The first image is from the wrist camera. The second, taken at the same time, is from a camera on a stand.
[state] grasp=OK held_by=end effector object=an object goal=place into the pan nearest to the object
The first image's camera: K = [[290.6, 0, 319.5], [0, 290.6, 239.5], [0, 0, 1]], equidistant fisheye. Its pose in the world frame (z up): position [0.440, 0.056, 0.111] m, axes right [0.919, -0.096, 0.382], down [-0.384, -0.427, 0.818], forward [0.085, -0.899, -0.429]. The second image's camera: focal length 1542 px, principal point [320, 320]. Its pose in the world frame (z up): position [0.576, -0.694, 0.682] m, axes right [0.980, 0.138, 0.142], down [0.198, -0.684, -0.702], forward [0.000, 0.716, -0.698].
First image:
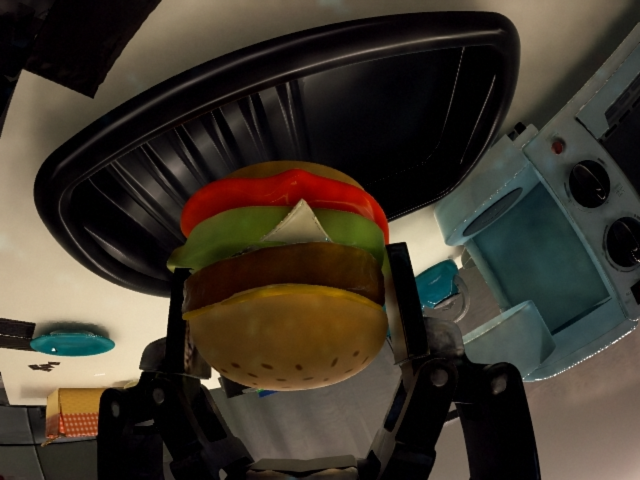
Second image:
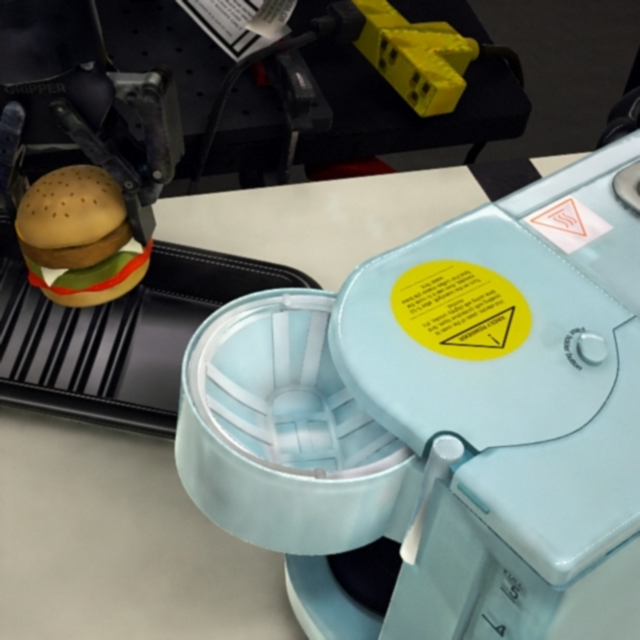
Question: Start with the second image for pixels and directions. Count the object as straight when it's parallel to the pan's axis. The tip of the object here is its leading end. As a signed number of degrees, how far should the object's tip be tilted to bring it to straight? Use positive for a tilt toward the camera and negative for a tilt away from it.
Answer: -6°
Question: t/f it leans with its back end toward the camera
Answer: false
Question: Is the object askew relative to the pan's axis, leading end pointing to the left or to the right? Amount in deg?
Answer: right, 17 deg
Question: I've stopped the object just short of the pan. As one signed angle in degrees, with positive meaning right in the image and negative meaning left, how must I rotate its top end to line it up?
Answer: 17°
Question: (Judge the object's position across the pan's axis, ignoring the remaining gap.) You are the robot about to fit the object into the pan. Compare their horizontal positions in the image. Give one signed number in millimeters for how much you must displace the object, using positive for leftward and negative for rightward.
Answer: -18.0 mm
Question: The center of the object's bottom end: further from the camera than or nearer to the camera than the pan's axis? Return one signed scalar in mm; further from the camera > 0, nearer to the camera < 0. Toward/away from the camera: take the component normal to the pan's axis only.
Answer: 18.8
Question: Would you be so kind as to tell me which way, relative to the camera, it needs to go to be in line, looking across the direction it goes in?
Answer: Toward the camera
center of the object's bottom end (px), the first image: [287, 219]
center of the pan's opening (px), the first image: [321, 188]
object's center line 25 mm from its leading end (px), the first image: [288, 278]
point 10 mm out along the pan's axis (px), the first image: [329, 203]
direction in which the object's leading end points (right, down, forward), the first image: [-0.08, -0.88, 0.47]
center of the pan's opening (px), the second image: [121, 318]
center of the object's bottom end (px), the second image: [93, 272]
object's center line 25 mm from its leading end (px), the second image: [82, 238]
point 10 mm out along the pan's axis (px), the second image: [122, 306]
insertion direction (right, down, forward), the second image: [-0.14, 0.70, 0.70]
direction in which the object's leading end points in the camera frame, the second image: [0.16, 0.76, 0.63]
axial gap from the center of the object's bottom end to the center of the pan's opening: 18.5 mm
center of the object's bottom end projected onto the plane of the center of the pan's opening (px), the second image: [92, 294]
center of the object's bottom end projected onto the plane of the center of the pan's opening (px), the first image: [273, 186]
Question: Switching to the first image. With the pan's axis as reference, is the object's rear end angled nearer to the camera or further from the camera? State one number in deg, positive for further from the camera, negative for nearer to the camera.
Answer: -5
